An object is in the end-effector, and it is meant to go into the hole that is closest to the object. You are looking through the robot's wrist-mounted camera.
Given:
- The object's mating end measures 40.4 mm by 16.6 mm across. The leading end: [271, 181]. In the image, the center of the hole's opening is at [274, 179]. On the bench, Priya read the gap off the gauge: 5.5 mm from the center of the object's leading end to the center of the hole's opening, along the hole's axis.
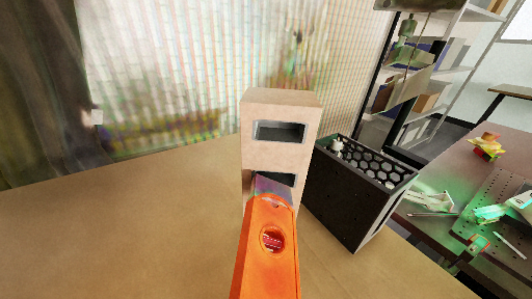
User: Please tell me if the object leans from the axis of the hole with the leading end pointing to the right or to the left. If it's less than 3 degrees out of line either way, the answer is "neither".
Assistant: neither

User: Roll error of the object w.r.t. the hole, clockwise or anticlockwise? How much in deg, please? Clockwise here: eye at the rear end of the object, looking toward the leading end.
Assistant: clockwise, 25 degrees

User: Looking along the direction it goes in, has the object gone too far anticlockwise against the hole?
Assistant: No

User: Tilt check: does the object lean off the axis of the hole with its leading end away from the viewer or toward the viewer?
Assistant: toward

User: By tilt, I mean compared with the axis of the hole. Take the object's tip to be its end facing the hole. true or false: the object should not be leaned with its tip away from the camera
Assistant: false

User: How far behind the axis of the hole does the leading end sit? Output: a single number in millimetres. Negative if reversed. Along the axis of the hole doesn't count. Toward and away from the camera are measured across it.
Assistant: -1.8

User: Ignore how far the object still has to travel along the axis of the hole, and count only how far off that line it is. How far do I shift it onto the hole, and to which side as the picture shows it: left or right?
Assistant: 2.3 mm to the right

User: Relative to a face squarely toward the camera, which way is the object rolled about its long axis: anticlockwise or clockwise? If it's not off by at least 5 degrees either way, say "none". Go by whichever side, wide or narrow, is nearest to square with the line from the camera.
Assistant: clockwise
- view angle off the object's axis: 48 degrees
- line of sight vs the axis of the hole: 43 degrees
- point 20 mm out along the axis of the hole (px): [273, 193]
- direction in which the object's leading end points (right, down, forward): [0.07, -0.62, 0.78]
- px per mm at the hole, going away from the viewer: 0.7
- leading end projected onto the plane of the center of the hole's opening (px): [272, 177]
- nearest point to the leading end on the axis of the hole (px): [274, 182]
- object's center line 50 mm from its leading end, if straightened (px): [269, 225]
